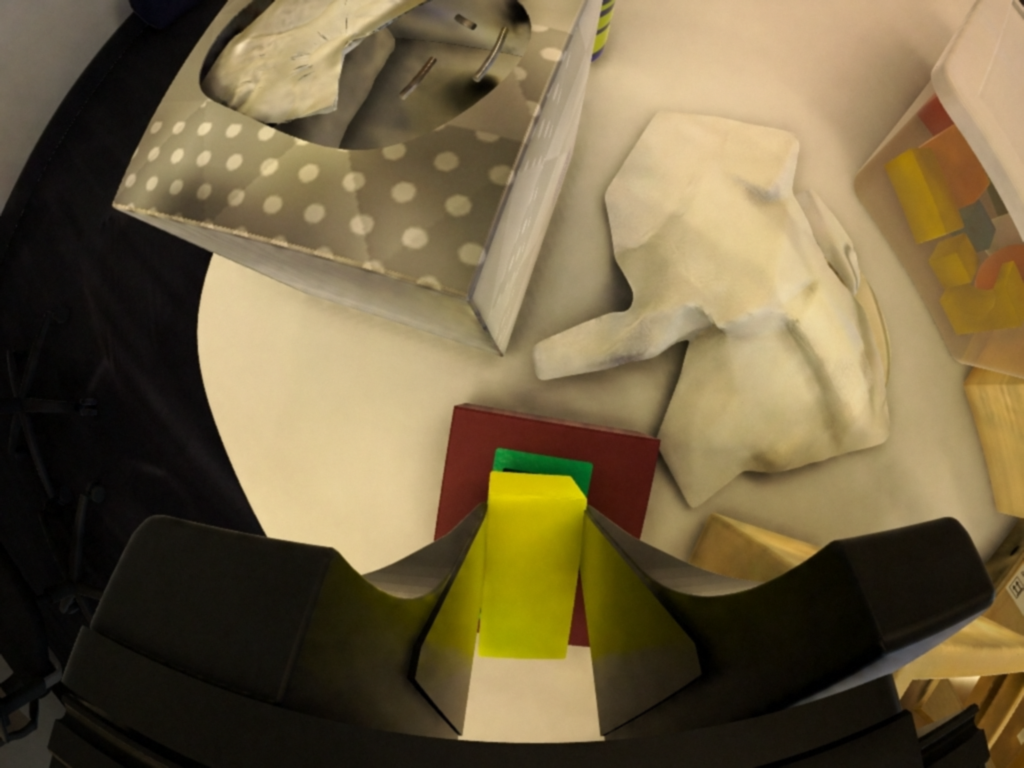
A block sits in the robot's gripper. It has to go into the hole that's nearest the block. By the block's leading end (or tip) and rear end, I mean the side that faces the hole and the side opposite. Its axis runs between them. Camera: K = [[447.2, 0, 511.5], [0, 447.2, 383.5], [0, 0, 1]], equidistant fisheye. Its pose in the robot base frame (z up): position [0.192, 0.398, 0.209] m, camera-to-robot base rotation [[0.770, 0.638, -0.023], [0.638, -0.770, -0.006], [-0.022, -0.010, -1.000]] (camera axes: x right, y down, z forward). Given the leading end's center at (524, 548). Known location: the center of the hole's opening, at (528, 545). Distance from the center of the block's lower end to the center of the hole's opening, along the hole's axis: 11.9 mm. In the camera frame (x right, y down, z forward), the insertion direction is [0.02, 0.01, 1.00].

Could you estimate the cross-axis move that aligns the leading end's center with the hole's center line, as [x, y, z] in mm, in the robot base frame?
[3.3, -1.4, 0.0]
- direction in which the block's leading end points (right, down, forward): [-0.03, -0.02, 1.00]
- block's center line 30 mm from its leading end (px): (530, 584)

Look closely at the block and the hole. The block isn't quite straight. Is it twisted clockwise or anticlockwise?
anticlockwise

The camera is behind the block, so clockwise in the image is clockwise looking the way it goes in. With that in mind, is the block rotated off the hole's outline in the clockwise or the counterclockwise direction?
It's rotated off in the counterclockwise direction.

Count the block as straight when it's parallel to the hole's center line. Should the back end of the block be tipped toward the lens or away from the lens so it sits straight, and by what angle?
Toward the lens, 1.8°

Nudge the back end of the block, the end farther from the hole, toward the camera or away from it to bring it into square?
Toward the camera

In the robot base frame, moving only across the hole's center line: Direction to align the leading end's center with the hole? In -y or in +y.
-y
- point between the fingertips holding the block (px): (530, 512)

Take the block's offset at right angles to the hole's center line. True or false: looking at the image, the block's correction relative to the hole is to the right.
True

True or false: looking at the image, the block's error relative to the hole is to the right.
False

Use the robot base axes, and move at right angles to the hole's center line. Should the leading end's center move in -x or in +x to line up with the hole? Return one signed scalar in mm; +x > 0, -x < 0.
3.3
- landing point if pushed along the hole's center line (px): (524, 538)
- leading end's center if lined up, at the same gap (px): (528, 556)

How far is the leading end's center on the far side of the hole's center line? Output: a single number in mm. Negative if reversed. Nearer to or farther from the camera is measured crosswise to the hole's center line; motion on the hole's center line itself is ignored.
-3.2

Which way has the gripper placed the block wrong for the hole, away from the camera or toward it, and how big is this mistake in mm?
Toward the camera, 3.2 mm.
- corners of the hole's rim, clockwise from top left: (502, 467), (580, 480), (552, 614), (479, 603)
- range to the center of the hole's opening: 18.3 cm

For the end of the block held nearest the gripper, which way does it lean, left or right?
right

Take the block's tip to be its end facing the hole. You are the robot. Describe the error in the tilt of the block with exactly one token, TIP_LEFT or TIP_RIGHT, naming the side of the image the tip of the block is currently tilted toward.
TIP_LEFT
